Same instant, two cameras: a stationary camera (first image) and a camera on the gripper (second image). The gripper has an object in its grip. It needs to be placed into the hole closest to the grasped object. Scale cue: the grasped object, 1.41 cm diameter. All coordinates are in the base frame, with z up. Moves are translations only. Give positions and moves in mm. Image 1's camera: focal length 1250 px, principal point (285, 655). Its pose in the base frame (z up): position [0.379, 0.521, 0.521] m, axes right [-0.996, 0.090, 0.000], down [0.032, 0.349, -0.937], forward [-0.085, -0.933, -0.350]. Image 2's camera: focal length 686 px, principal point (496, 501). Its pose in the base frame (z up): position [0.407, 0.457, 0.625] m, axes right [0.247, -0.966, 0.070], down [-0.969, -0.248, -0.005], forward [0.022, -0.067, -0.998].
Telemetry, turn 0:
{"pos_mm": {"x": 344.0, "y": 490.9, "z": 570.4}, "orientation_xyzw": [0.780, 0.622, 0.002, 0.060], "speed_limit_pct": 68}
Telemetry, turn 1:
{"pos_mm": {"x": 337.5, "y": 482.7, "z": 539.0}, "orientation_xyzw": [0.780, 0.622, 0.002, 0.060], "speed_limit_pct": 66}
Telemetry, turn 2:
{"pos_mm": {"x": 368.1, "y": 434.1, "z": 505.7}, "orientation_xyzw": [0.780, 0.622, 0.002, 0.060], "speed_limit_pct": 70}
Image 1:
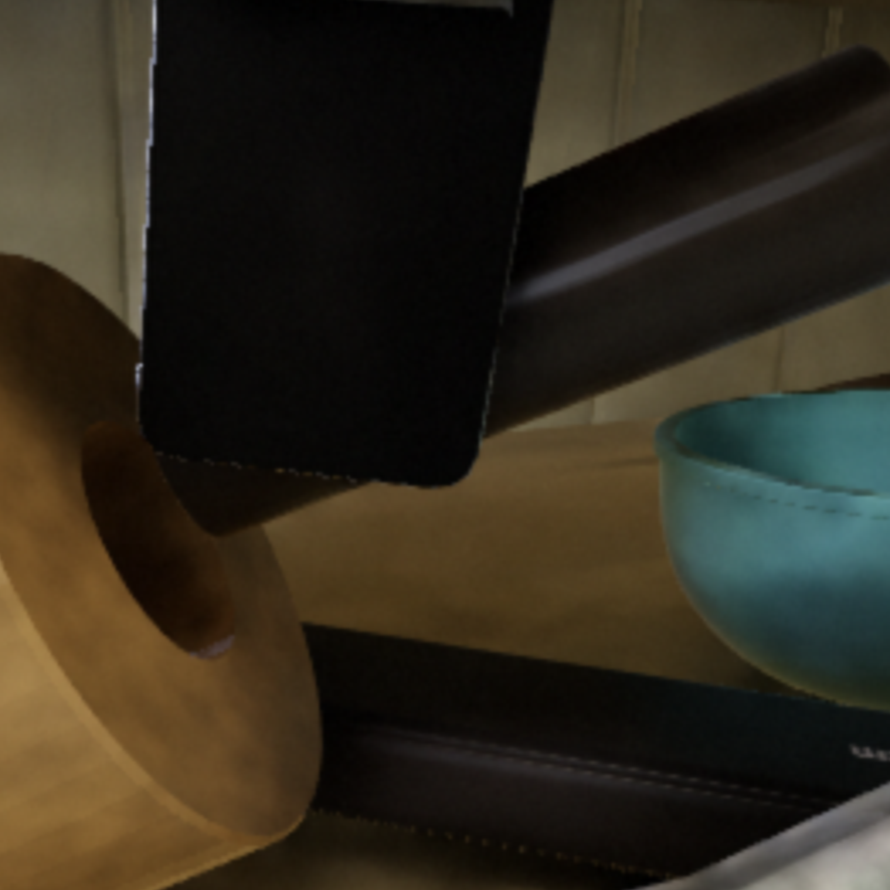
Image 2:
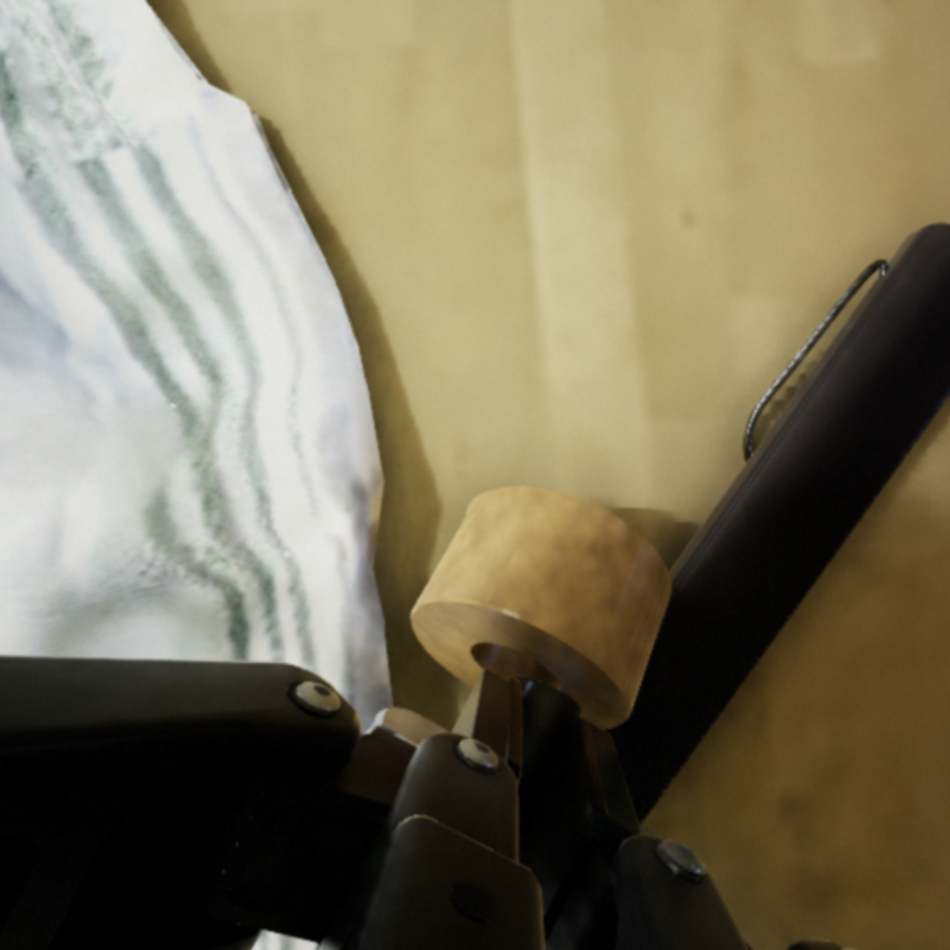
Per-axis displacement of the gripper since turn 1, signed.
{"x": 30.6, "y": -48.6, "z": -33.3}
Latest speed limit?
70%
